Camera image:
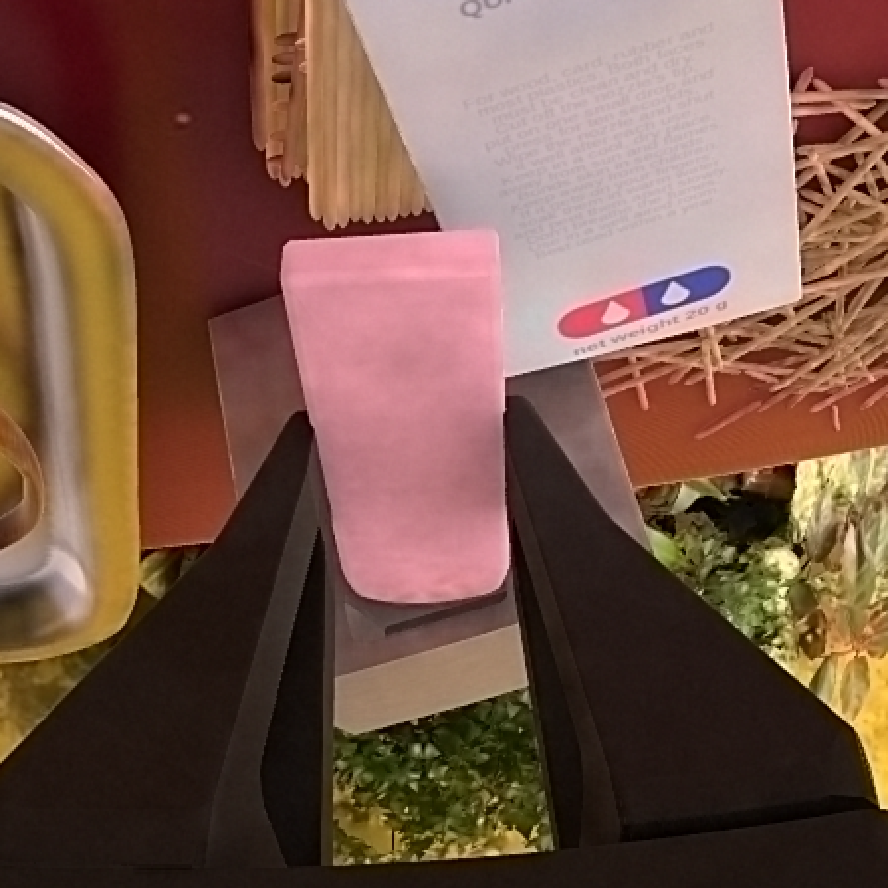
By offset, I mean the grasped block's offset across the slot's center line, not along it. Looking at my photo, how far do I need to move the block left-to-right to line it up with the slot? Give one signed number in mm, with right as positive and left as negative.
-1.9 mm
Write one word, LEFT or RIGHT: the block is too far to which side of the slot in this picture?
RIGHT
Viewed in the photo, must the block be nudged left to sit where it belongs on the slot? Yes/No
Yes
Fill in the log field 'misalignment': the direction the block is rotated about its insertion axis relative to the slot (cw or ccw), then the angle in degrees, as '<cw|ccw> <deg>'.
cw 9
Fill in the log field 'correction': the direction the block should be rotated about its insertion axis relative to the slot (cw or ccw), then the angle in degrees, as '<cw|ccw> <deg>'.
ccw 9
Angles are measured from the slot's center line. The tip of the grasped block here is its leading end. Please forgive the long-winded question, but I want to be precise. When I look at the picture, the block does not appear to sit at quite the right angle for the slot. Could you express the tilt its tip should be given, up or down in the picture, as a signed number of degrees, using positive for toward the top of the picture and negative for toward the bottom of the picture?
+17°
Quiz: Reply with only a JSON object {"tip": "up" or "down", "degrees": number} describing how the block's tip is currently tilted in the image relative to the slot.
{"tip": "down", "degrees": 17}
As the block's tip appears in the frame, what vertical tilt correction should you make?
Tip tilted up
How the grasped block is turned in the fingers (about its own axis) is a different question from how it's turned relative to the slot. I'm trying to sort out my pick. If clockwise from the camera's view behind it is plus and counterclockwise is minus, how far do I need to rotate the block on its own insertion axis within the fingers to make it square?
-2°
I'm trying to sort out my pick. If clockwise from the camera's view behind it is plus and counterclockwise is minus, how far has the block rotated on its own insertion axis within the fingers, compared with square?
2°
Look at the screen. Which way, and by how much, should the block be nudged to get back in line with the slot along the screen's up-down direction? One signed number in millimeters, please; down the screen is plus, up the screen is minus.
+0.6 mm
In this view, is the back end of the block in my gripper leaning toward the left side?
No
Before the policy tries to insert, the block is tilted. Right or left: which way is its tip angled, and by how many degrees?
Left, 10 degrees
